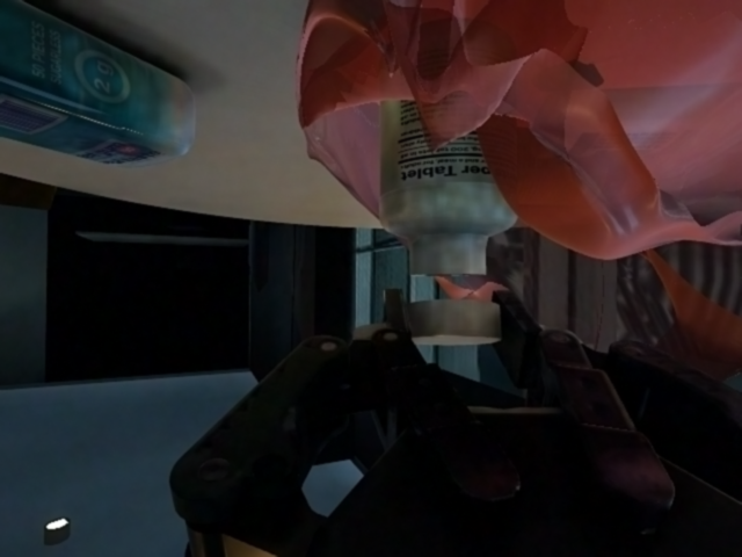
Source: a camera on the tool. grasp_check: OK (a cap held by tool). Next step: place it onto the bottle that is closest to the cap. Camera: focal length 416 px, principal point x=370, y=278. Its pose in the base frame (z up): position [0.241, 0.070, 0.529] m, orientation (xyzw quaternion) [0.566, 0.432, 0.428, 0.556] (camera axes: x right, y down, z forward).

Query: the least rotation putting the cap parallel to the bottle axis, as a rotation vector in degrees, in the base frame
[2, 13, 0]

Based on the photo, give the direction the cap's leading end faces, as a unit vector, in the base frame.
[0.22, -0.04, -0.98]

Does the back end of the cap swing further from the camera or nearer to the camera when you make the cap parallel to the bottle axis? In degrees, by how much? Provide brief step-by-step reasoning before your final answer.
If it were straight, the cap would be seen about 93° from end-on
It's seen about 81° from end-on
Its back end leans 93 - 81 = 12° nearer to the camera, so its leading end points further from the camera
Answer: 12° further

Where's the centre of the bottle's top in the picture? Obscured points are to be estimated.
x=447, y=275

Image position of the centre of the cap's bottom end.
x=447, y=308

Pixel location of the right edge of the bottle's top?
x=486, y=274

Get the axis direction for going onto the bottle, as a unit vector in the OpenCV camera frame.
[0.00, -1.00, 0.01]

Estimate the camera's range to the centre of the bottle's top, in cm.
17.4 cm

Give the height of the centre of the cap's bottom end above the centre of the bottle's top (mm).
13.3

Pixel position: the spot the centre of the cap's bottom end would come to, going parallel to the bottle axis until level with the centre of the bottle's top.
x=447, y=274
